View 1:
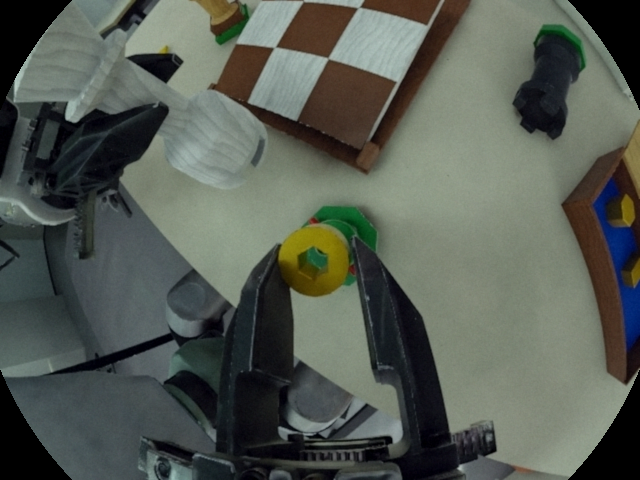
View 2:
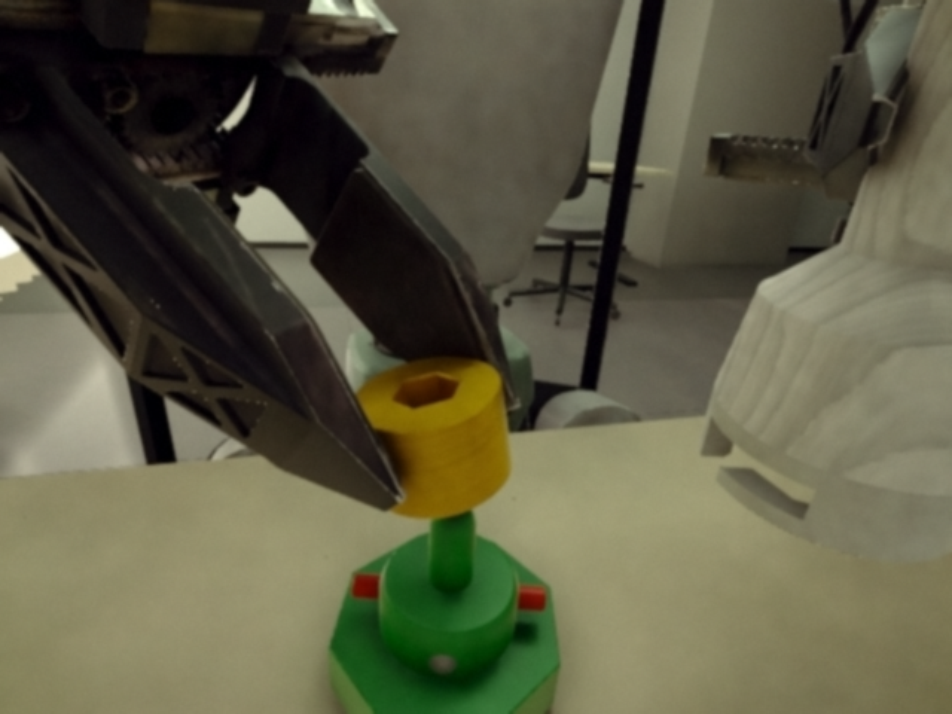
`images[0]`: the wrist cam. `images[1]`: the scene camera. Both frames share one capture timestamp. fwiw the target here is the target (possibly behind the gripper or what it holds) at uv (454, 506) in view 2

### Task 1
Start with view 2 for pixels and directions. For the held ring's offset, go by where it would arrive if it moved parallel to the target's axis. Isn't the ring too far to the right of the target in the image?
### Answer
No
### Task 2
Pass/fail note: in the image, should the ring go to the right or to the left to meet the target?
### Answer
To the right
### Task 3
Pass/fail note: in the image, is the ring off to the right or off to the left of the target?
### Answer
Off to the left
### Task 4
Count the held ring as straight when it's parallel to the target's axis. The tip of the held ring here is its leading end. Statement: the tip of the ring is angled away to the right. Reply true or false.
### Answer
true
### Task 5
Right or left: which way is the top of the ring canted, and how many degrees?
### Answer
Left, 11 degrees
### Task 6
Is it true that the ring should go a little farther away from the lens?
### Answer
No
